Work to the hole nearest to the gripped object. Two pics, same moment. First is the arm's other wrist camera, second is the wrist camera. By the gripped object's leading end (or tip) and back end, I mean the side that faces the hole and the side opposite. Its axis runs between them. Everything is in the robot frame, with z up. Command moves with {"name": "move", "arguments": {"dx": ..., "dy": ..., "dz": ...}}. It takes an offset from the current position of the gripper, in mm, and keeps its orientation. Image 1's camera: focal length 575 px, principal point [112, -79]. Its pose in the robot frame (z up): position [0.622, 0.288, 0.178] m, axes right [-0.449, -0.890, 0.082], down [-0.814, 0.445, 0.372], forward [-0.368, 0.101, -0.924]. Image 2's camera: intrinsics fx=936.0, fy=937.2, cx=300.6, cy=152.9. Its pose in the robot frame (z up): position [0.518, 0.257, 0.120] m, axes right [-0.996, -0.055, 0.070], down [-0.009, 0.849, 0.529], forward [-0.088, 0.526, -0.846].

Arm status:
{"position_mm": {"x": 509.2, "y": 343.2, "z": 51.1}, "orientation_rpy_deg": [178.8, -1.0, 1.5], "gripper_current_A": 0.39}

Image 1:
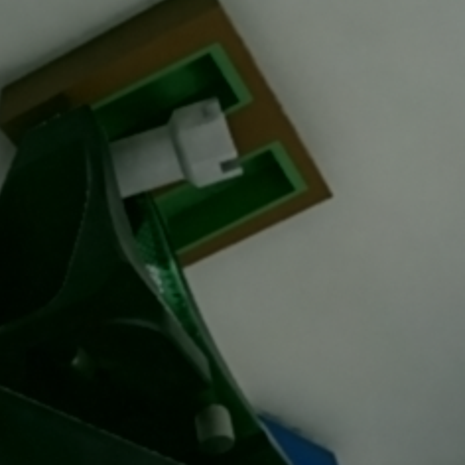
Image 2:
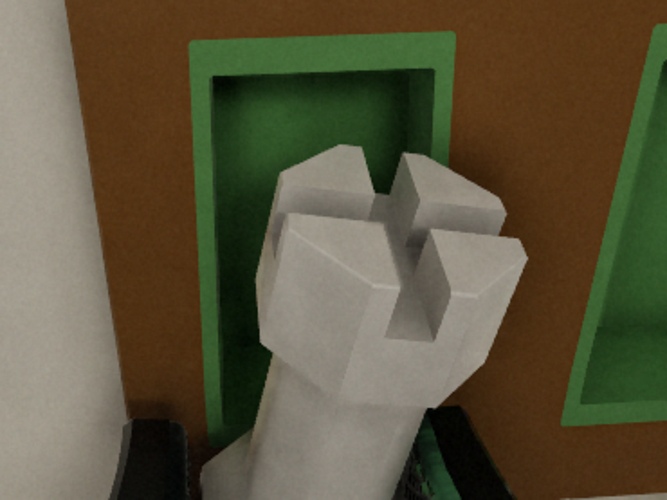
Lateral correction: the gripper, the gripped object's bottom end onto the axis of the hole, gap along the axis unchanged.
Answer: {"name": "move", "arguments": {"dx": 0.7, "dy": -4.7, "dz": 0.0}}
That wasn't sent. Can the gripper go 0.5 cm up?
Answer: {"name": "move", "arguments": {"dx": 0.0, "dy": 0.0, "dz": 5.0}}
